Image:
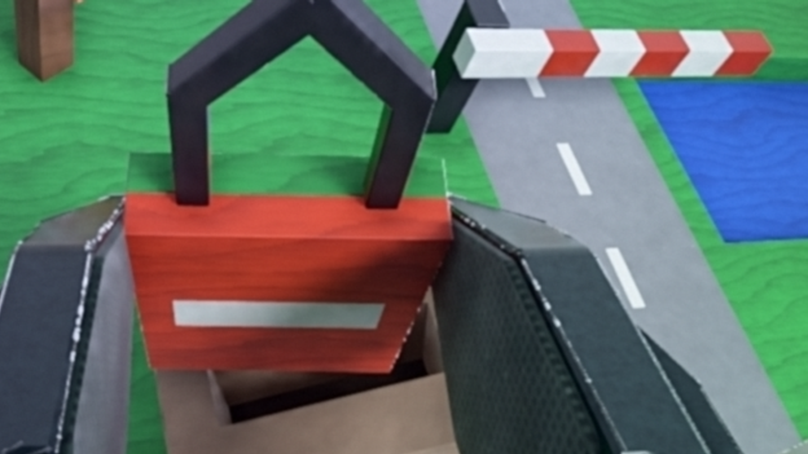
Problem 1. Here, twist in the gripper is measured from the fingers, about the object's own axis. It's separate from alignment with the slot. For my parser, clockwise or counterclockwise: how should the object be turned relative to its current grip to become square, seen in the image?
counterclockwise

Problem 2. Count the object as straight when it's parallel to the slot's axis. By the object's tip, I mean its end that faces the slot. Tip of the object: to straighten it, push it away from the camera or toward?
Toward

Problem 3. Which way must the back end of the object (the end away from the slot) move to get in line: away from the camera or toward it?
Away from the camera

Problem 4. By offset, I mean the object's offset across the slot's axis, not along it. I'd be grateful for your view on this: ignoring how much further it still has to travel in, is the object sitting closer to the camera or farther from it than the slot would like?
farther

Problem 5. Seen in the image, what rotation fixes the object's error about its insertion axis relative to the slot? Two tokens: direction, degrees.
anticlockwise 12

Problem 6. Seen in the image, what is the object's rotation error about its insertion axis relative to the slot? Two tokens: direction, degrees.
clockwise 12

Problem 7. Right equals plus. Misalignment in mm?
-7.7 mm

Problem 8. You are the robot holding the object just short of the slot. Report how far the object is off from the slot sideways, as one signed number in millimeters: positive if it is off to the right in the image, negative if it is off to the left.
-7.7 mm

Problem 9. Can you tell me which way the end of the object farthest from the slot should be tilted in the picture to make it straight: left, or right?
Left
